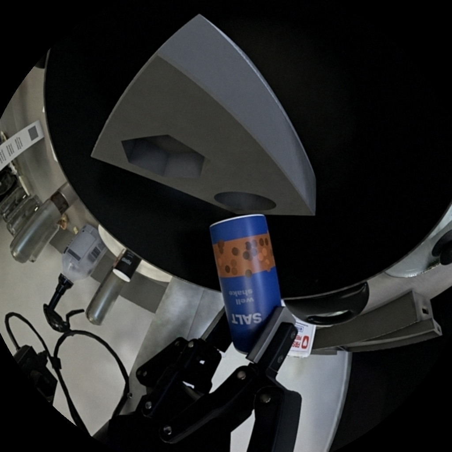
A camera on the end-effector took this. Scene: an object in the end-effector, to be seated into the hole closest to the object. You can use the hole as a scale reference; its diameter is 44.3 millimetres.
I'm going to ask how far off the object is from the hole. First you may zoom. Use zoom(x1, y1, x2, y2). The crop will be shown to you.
zoom(100, 160, 340, 400)
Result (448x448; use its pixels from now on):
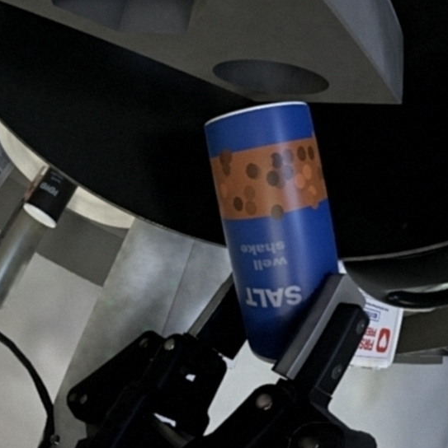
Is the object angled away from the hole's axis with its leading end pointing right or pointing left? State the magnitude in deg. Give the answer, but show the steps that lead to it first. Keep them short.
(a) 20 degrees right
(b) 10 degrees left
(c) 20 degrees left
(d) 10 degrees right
Leading end at (256, 115)
50 mm back along its center line: (282, 249)
If it were straight, that would be at (235, 250)
The difference has a component of 46.5 px right
At about 2.76 px/mm, that's 46.5 / 2.76 = 16.8 mm
Its tail end leans asin(16.8 / 50) = 20° that way, so its leading end points left
=> c
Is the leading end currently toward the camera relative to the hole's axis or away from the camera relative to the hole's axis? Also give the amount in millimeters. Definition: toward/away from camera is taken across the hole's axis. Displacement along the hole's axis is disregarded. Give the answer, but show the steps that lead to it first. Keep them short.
Leading end at (256, 115), hole at (270, 79)
Gap along the axis ≈ 14.7 mm
Pushed straight in, it lands at (261, 76)
Its miss has a component of 1.9 px toward the camera
Scale that way ≈ 0.71 px/mm
Offset = 1.9 / 0.71 = 2.7 mm
=> toward, 2.7 mm
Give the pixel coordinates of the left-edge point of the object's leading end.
(204, 125)
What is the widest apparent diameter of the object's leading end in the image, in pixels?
107 px
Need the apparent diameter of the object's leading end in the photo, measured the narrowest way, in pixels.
16 px
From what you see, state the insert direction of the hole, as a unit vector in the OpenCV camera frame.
[0.15, -0.98, 0.12]
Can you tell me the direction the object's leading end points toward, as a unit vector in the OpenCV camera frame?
[-0.19, -0.97, 0.14]
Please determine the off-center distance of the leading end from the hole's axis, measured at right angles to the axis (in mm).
4.3 mm
